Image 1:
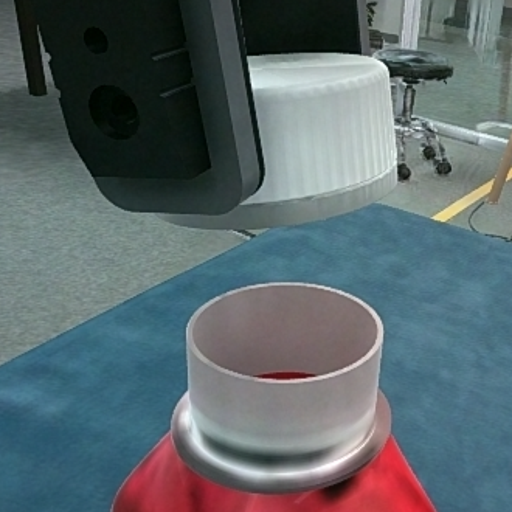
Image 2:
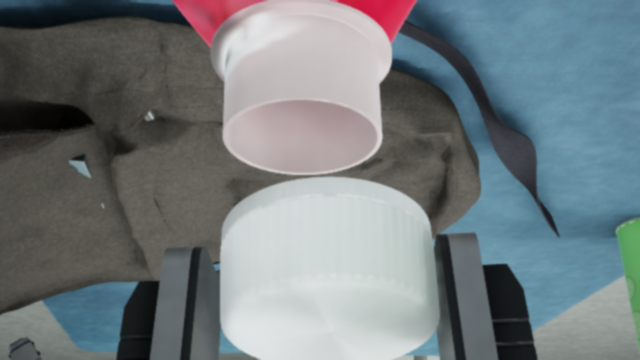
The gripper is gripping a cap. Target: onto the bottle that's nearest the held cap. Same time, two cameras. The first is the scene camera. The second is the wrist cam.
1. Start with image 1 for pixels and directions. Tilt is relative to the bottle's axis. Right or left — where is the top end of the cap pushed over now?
It is pushed over to the left.
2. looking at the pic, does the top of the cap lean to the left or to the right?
left
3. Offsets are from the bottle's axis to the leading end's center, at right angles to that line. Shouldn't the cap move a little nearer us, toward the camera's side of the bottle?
Yes
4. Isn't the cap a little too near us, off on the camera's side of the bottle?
No
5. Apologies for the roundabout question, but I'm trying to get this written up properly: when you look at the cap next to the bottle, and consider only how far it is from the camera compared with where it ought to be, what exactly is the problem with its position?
It's too far from the camera
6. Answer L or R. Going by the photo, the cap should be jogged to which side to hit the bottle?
R
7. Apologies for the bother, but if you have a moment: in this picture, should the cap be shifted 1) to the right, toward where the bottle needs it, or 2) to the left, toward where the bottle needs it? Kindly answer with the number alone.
1
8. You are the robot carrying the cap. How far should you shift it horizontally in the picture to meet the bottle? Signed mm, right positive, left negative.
+2 mm
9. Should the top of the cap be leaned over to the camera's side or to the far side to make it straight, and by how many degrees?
To the camera's side, 5 degrees.
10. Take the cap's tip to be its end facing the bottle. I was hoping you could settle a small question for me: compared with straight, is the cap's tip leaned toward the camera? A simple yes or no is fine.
Yes
